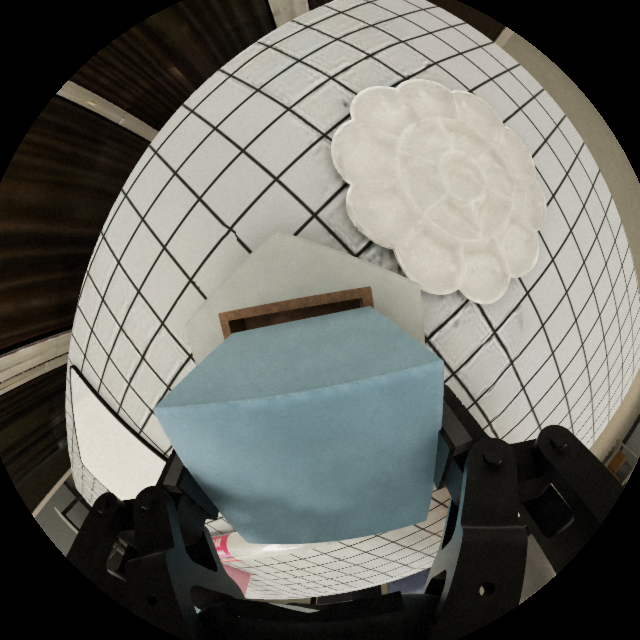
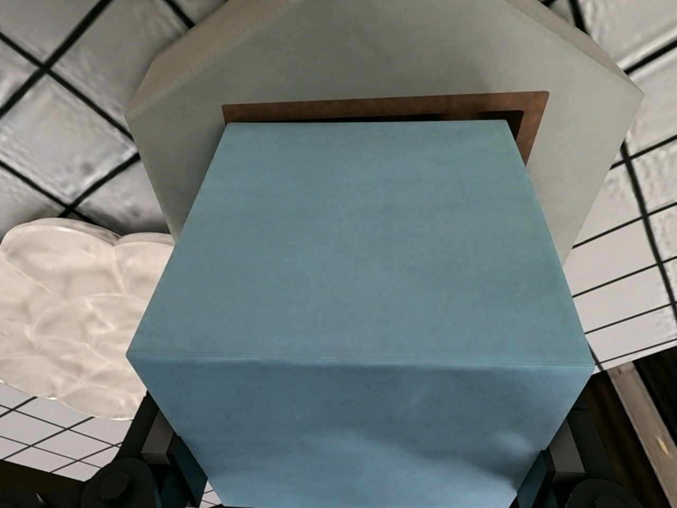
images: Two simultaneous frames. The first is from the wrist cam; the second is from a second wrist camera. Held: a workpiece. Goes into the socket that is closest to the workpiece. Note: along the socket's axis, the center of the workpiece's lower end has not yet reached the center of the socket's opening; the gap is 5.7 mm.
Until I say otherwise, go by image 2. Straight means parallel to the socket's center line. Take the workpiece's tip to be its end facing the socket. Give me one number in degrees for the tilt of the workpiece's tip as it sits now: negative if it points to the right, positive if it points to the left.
-5.3°
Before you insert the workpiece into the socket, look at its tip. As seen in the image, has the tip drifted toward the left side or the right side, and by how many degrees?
The right side, 5.3 degrees
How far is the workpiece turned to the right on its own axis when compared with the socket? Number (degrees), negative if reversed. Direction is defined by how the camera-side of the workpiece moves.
-0.8
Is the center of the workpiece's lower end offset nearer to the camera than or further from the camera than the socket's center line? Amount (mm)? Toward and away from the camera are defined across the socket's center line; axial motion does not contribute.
nearer, 3.6 mm
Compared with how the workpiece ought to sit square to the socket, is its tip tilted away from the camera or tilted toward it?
Away from the camera
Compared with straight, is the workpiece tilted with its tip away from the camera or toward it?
It's tilted with its tip away from the camera.
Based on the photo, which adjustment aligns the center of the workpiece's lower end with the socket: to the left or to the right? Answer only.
right
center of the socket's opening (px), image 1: (304, 374)
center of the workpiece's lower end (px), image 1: (314, 383)
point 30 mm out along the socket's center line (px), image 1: (295, 403)
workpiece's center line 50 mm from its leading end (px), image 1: (315, 447)
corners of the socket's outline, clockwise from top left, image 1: (227, 320), (362, 297), (377, 419), (260, 430)
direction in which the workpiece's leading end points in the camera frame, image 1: [-0.03, -0.22, 0.97]
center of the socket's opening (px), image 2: (379, 218)
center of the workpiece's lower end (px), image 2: (364, 224)
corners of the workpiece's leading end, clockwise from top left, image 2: (227, 119), (507, 118), (465, 300), (267, 295)
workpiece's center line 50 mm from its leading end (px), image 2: (358, 365)
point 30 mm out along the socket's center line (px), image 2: (389, 291)
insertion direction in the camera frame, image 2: [-0.03, -0.73, 0.68]
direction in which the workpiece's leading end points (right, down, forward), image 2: [0.07, -0.71, 0.71]
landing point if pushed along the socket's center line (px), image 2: (363, 211)
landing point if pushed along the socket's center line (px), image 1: (314, 378)
